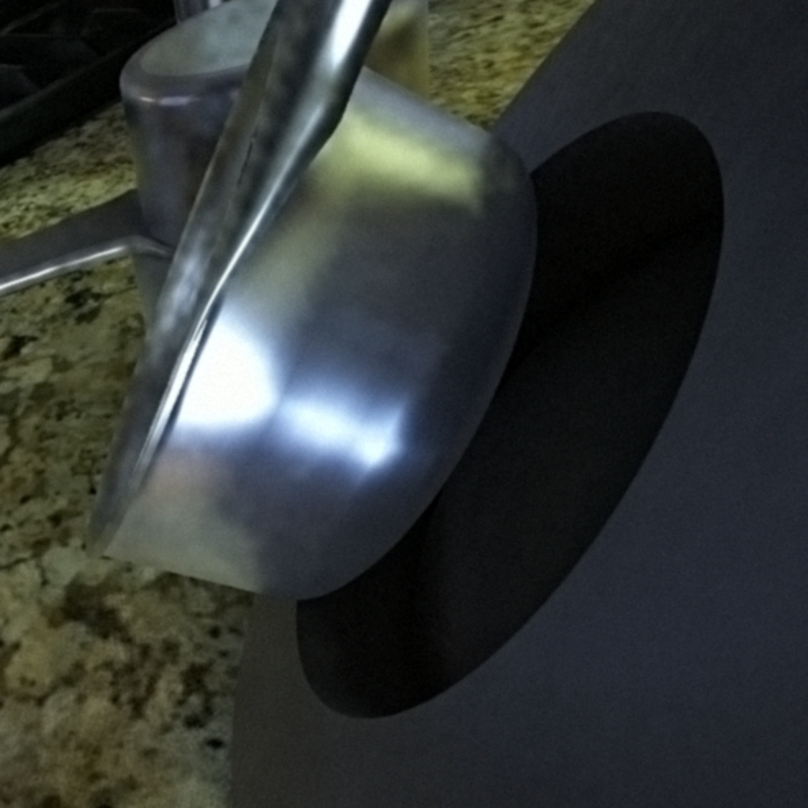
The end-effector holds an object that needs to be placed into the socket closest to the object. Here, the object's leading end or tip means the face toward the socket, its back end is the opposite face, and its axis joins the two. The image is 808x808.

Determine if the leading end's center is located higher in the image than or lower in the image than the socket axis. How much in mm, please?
Higher, 2.1 mm

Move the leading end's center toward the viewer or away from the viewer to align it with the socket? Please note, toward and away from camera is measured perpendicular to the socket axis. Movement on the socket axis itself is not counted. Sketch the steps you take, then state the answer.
Leading end at (363, 389), socket at (427, 435)
Gap along the axis ≈ 6.3 mm
Pushed straight in, it lands at (412, 408)
Its miss has a component of 26.0 px away from the viewer
Scale that way ≈ 3.19 px/mm
Offset = 26.0 / 3.19 = 8.2 mm
Answer: Toward

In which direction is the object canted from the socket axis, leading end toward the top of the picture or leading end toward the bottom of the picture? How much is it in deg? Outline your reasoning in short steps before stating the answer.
Leading end at (363, 389)
20 mm back along its center line: (209, 333)
If it were straight, that would be at (209, 329)
The difference has a component of 4.1 px toward the bottom of the picture
At about 8.69 px/mm, that's 4.1 / 8.69 = 0.5 mm
Its back end leans asin(0.5 / 20) = 1° that way, so its leading end points toward the top of the picture
Answer: Up, 1°

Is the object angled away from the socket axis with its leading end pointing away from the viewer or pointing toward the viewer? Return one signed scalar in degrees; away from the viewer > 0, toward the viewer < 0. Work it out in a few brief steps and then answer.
If it were straight, the object would be seen about 75° from end-on
It's seen about 68° from end-on
Its back end leans 75 - 68 = 7° toward the viewer, so its leading end points away from the viewer
Answer: 7
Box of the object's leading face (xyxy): [264, 148, 551, 601]
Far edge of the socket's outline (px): (357, 404)
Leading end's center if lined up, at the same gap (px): (373, 414)
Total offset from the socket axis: 8.4 mm
